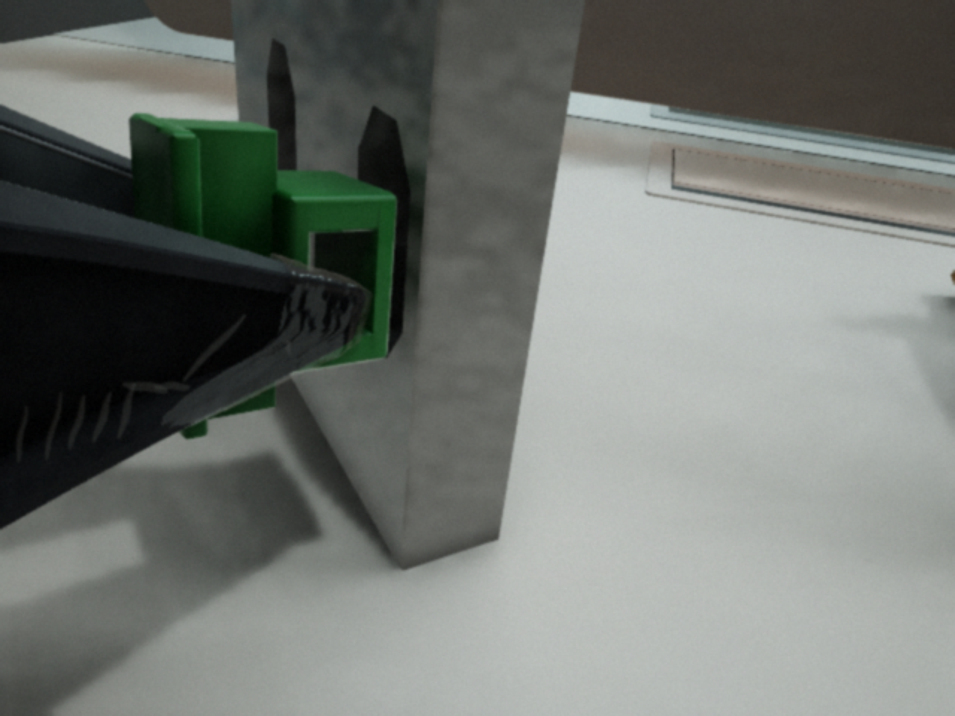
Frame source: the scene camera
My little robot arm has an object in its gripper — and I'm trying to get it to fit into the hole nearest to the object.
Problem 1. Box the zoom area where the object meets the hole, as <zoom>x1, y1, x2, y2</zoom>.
<zoom>150, 60, 640, 550</zoom>
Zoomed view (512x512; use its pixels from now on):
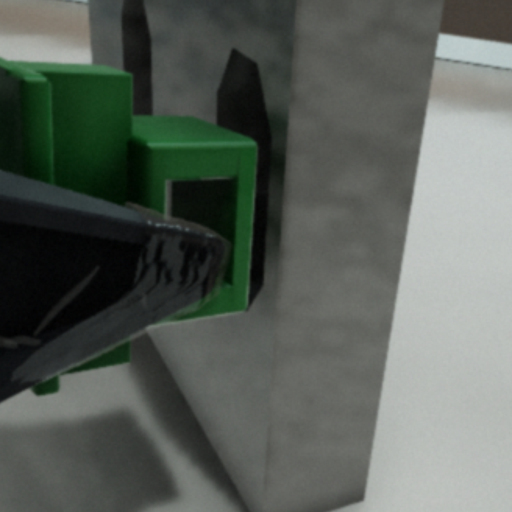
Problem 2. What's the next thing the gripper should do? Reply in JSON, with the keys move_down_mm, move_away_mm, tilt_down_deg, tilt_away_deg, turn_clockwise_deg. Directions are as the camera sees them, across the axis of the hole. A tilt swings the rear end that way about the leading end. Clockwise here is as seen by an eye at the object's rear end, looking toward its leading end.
{"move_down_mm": -3.8, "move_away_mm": 7.1, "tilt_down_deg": 3, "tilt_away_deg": 8, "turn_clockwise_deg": 0}
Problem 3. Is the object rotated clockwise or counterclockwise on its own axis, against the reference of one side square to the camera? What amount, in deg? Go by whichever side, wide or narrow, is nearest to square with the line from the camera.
clockwise, 17 degrees
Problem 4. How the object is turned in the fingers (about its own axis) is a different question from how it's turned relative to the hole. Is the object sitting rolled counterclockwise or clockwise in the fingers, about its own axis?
counterclockwise
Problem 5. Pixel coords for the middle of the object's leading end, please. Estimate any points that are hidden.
(222, 212)
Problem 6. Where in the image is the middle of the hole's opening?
(239, 187)
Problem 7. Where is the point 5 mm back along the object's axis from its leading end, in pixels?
(194, 214)
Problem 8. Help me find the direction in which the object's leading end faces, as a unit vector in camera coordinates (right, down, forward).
[0.80, -0.14, 0.58]
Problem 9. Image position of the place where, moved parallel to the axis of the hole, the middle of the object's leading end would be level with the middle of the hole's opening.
(258, 208)
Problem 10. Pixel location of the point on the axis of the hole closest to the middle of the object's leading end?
(205, 191)
